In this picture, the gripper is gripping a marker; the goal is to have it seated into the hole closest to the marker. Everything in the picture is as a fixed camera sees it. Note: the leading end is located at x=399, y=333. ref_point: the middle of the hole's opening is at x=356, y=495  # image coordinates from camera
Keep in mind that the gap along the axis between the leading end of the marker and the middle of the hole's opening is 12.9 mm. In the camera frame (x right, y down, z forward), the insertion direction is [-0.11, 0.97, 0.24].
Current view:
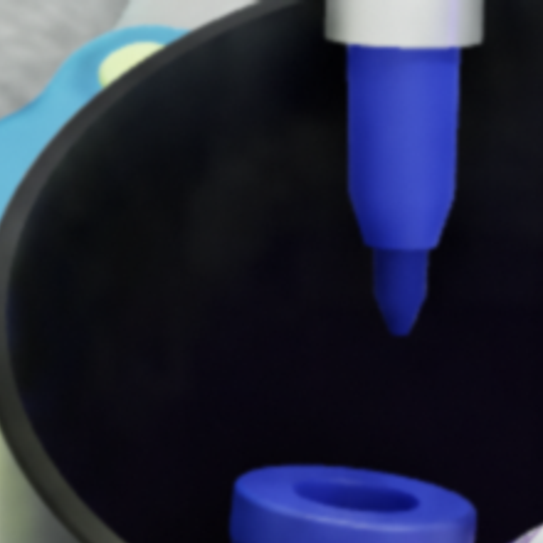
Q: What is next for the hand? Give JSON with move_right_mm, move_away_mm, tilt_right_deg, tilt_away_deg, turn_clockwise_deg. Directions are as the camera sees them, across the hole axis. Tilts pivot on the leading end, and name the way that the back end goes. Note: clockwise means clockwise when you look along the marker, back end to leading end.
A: {"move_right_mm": -1.9, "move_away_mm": -1.5, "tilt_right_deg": 5, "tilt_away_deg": -3, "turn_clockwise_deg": 0}
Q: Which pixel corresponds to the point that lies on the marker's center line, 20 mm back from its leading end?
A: x=404, y=77
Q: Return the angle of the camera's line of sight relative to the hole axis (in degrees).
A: 77°
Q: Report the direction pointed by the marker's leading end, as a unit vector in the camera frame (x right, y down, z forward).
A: [-0.02, 0.98, 0.19]
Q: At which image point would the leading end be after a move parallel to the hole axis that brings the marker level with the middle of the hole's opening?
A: x=380, y=494
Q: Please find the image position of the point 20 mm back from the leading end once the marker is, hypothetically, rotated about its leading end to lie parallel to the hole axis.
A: x=428, y=81
